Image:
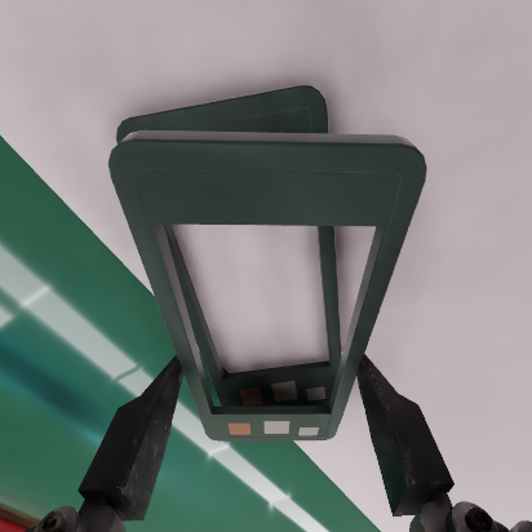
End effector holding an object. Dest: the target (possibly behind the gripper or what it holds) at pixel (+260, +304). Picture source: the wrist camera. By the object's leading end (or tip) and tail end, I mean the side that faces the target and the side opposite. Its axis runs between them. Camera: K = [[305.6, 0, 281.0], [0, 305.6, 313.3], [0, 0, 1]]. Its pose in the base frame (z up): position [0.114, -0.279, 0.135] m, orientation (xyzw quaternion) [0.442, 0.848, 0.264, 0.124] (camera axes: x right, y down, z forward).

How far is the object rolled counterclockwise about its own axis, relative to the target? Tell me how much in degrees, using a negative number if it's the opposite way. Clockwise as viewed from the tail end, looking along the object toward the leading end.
-10
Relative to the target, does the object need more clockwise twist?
No.
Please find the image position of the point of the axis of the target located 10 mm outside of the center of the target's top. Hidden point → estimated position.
(259, 315)
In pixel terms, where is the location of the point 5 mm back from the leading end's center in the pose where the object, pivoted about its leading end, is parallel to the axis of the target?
(271, 355)
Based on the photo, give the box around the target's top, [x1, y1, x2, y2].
[104, 78, 345, 419]
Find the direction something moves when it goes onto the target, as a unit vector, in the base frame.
[0.00, 0.00, -1.00]
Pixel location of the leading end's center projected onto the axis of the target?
(258, 336)
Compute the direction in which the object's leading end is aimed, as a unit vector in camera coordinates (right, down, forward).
[-0.01, -0.71, 0.70]
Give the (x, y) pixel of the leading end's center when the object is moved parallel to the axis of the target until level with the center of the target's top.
(271, 314)
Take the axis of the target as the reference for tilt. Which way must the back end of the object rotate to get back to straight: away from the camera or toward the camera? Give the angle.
Toward the camera, 12°
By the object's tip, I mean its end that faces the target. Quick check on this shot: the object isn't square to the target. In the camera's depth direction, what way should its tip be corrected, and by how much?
Away from the camera, 12°
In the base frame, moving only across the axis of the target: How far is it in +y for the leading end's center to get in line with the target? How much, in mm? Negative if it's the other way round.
-8.0
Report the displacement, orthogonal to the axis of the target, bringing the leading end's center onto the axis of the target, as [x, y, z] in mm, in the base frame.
[-2.0, -8.0, 0.0]
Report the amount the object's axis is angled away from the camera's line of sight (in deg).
52°
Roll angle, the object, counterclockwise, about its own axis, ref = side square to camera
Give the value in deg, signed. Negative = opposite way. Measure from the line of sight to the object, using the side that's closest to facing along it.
+1
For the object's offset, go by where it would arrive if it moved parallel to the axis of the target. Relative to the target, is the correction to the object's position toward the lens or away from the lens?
Toward the lens
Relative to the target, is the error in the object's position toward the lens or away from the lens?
Away from the lens
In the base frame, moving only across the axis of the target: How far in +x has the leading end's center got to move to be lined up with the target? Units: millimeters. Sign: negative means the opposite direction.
-2.0
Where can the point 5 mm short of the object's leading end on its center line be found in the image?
(271, 357)
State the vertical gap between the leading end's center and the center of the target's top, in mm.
25.5 mm
